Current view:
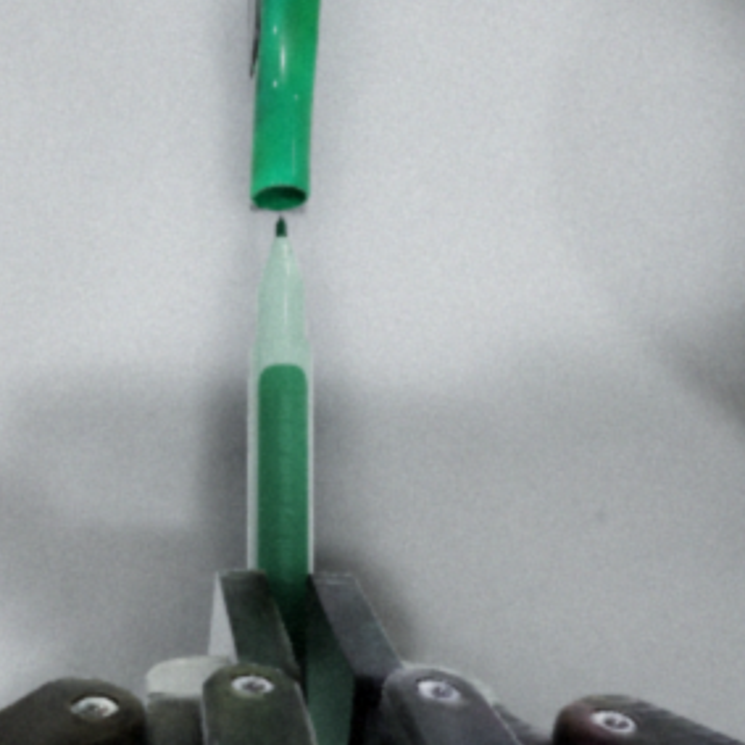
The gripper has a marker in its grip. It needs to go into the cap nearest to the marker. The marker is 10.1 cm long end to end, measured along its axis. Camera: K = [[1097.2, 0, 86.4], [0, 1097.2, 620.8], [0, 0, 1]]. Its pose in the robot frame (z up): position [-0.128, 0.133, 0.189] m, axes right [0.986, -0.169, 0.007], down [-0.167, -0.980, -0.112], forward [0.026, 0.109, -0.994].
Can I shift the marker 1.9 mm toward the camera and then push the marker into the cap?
No. That move goes the wrong way. Swing the marker's tail end 8 degrees away from the camera, pivoting on its leading end. Shift the marker 1.9 mm away from the camera. Then slide it straight in.
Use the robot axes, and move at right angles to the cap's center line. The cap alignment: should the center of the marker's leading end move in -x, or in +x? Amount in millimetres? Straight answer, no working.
+x, 0.1 mm
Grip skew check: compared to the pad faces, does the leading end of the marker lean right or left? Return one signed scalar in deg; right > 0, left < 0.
0
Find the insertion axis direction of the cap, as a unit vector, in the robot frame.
[0.19, 0.98, 0.04]
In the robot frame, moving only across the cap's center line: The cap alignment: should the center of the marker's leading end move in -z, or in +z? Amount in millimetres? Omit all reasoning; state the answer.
-z, 1.9 mm
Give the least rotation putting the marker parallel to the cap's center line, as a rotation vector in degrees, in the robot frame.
[8, -2, 1]
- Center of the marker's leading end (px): (280, 214)
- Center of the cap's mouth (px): (279, 197)
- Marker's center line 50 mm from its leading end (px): (280, 492)
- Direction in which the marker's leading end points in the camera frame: [0.04, -0.98, 0.21]
